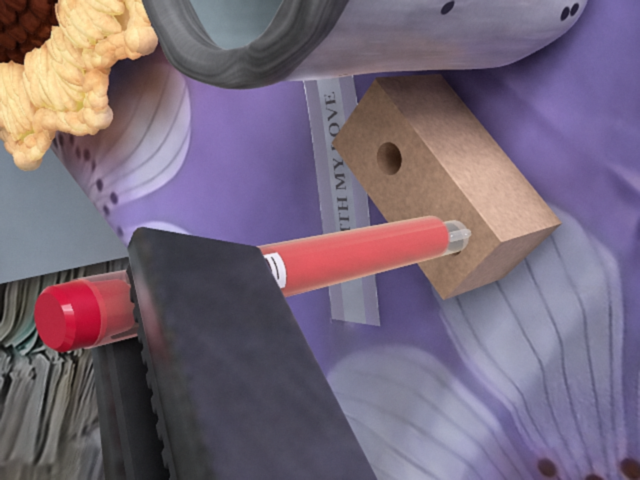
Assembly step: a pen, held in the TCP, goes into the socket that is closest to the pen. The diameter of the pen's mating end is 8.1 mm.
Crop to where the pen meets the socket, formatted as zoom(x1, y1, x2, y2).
zoom(370, 160, 560, 350)
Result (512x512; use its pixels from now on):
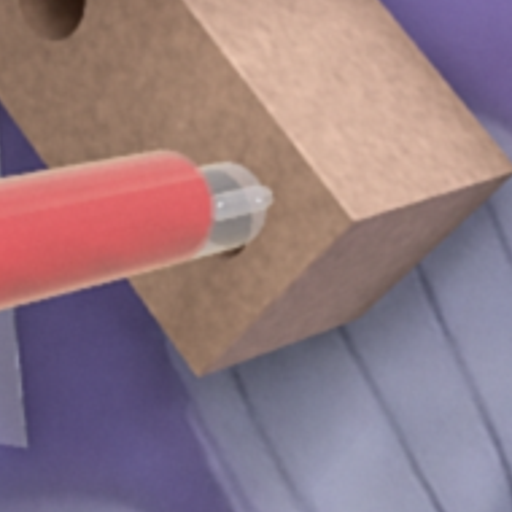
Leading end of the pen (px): x=266, y=196
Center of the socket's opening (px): x=213, y=214
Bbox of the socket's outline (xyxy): [175, 168, 251, 260]
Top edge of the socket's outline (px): x=199, y=168
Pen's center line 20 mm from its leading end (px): x=158, y=220
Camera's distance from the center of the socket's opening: 21.3 cm
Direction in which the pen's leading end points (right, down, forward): [0.63, -0.12, 0.77]
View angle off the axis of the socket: 39°
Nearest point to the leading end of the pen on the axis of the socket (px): x=197, y=218
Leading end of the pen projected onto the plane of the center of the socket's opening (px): x=281, y=191
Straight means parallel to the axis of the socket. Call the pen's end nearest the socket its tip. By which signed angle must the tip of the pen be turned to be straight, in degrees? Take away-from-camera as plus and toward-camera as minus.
-8°
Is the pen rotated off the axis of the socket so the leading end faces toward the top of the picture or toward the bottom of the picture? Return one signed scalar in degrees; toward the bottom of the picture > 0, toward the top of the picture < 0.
1
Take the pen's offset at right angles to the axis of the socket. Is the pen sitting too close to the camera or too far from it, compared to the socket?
Too close
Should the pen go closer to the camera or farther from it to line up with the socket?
Farther
